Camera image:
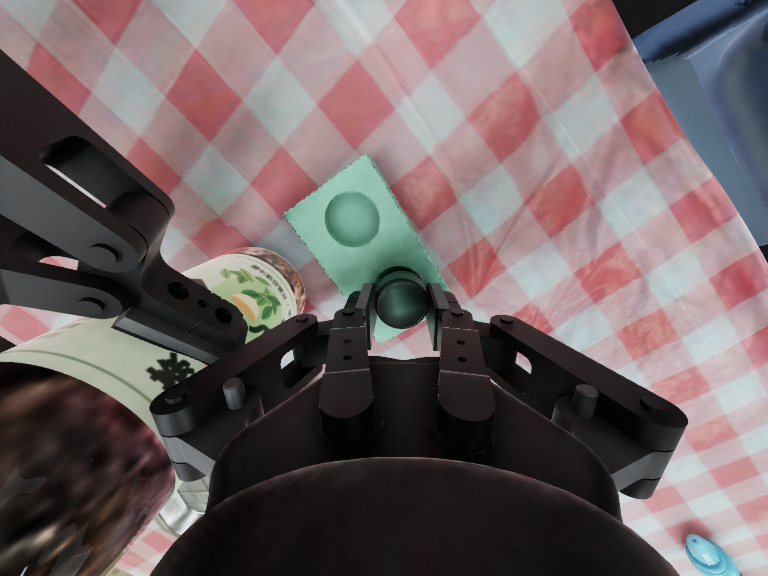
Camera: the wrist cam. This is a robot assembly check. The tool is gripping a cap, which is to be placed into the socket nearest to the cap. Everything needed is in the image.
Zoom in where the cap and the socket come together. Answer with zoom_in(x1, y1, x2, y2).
zoom_in(360, 230, 460, 330)
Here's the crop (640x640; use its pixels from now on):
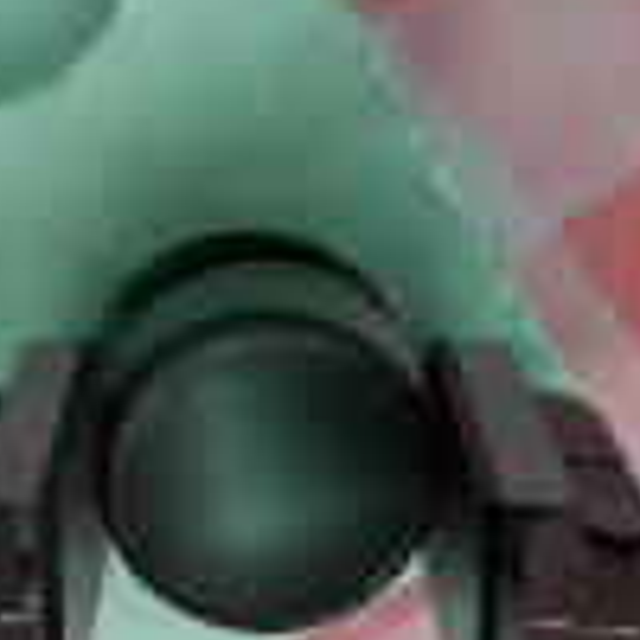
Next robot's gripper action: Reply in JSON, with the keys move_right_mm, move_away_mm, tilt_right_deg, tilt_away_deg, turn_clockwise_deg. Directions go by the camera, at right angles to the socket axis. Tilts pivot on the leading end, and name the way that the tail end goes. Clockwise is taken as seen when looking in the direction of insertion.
{"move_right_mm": -1.7, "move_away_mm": -1.9, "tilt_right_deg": 0, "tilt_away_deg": 5, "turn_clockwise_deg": 0}
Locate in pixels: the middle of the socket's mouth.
(247, 385)
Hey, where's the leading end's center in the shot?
(265, 416)
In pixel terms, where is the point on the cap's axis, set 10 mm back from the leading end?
(265, 453)
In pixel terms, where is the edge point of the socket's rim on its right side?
(410, 384)
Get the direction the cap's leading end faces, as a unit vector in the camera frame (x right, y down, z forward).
[0.05, -0.30, 0.95]
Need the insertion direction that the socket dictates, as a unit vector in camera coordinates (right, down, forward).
[0.05, -0.38, 0.92]
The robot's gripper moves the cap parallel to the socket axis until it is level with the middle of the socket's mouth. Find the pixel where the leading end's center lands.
(264, 403)
